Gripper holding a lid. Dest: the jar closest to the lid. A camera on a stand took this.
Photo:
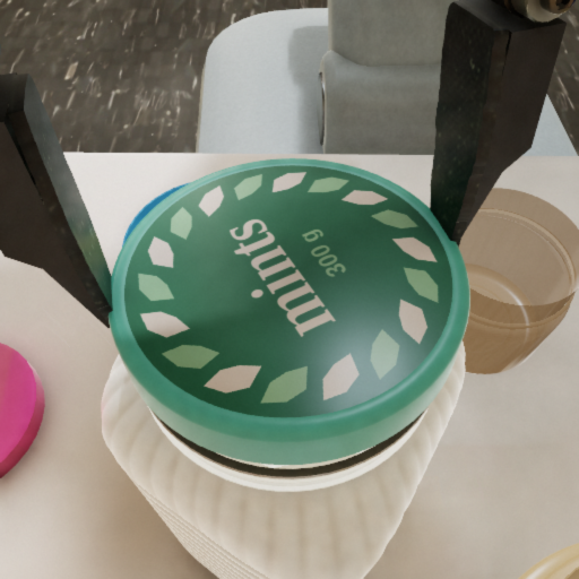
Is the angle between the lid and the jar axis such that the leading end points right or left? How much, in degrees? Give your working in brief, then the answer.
Leading end at (289, 299)
10 mm back along its center line: (287, 275)
If it were straight, that would be at (289, 277)
The difference has a component of 1.2 px left
At about 4.05 px/mm, that's 1.2 / 4.05 = 0.3 mm
Its rear end leans asin(0.3 / 10) = 2° that way, so its leading end points right
=> Right, 2 degrees

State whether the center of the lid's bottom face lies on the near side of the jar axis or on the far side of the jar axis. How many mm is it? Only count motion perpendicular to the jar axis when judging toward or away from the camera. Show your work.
Leading end at (289, 299), jar at (288, 315)
Gap along the axis ≈ 5.7 mm
Pushed straight on, it lands at (288, 311)
Its miss has a component of 3.9 px to the far side
Scale that way ≈ 3.16 px/mm
Offset = 3.9 / 3.16 = 1.2 mm
=> Far side, 1.2 mm

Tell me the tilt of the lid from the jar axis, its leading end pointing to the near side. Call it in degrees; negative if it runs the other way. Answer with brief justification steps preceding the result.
If it were straight, the lid would be seen about 33° from end-on
It's seen about 38° from end-on
Its rear end leans 38 - 33 = 5° to the far side, so its leading end points to the near side
=> +5
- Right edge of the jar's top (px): (448, 315)
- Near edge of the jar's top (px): (288, 479)
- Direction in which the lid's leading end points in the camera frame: [0.03, 0.63, 0.78]
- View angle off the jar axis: 31 degrees
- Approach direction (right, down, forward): [0.00, 0.56, 0.83]
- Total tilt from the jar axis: 5 degrees
